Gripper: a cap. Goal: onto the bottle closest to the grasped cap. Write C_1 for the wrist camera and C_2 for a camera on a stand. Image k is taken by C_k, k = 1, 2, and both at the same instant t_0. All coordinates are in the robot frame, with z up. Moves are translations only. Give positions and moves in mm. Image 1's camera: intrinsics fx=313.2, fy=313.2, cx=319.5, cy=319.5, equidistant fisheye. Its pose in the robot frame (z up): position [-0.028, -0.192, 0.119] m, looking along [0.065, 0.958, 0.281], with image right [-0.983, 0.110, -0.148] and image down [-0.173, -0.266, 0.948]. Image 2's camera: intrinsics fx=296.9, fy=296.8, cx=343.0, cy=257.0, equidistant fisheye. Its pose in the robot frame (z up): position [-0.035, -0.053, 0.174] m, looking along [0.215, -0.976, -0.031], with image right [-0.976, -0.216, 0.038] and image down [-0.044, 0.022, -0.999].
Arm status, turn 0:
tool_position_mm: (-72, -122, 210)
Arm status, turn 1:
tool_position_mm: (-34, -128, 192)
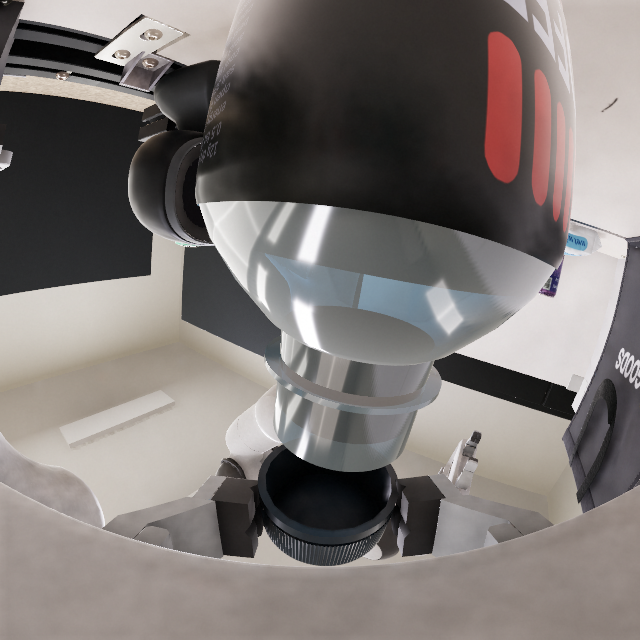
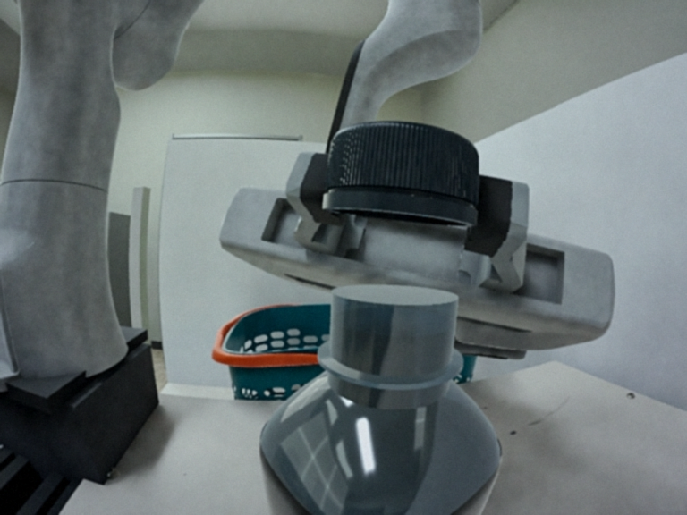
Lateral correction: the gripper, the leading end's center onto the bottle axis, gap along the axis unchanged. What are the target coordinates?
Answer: (-34, -129, 192)
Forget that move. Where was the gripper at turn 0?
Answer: (-72, -122, 210)
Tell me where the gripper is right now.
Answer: (-34, -128, 192)
